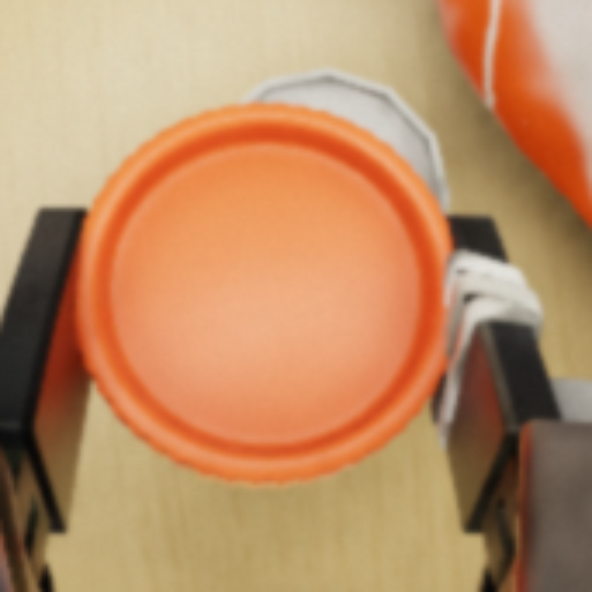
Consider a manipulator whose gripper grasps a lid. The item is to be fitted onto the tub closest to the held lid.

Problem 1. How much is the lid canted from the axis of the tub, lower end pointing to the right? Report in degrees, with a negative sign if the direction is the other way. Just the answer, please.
-2
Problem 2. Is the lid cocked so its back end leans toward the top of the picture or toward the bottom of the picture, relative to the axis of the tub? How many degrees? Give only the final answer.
Up, 14°
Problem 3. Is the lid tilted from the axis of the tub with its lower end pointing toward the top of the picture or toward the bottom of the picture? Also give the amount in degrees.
Down, 14°
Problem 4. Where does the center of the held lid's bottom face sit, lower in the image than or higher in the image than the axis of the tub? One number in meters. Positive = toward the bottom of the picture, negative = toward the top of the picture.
0.0183
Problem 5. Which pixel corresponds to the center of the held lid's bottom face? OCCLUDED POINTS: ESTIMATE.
(265, 298)
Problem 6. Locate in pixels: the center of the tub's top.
(323, 192)
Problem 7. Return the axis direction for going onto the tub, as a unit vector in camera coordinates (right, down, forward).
[-0.02, 0.01, 1.00]
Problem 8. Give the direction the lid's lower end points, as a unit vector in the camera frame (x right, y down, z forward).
[-0.05, 0.25, 0.97]
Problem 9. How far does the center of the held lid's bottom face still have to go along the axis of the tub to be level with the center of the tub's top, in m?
Hard to tell when looking along the axis: probably 0.0180 to 0.0330 m. A look from the side would settle it.
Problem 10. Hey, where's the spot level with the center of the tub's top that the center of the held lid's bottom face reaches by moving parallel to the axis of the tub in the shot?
(267, 297)
